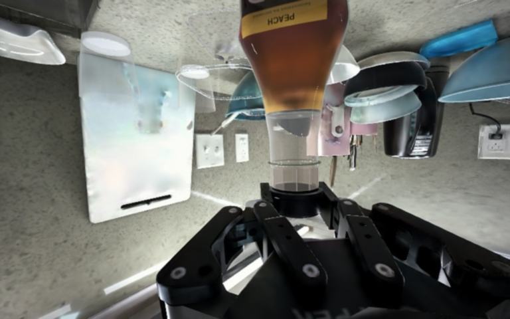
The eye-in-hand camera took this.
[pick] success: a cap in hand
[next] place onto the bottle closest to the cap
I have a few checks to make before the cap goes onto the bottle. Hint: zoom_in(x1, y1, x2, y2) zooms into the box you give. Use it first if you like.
zoom_in(230, 130, 330, 230)
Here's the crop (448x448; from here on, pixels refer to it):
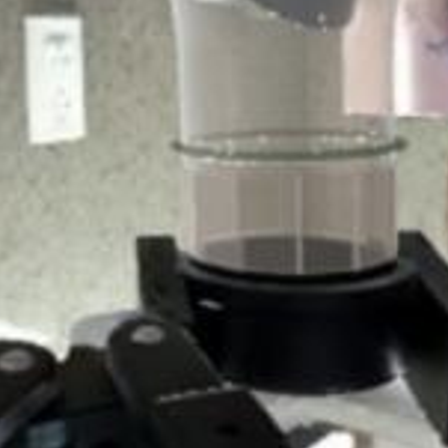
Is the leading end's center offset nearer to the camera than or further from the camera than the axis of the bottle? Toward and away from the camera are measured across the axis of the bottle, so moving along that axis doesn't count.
further
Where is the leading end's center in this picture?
x=291, y=258
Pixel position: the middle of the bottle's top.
x=288, y=247
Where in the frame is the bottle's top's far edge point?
x=288, y=225
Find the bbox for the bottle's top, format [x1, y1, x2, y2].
[184, 225, 397, 274]
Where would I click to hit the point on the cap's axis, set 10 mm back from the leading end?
x=291, y=315
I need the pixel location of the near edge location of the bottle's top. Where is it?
x=288, y=274
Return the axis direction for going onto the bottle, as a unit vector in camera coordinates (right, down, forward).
[-0.03, -1.00, -0.09]
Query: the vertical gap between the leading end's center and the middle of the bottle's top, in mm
3.1
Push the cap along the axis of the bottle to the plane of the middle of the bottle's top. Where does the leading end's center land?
x=290, y=241
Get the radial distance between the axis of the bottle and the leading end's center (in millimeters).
4.6
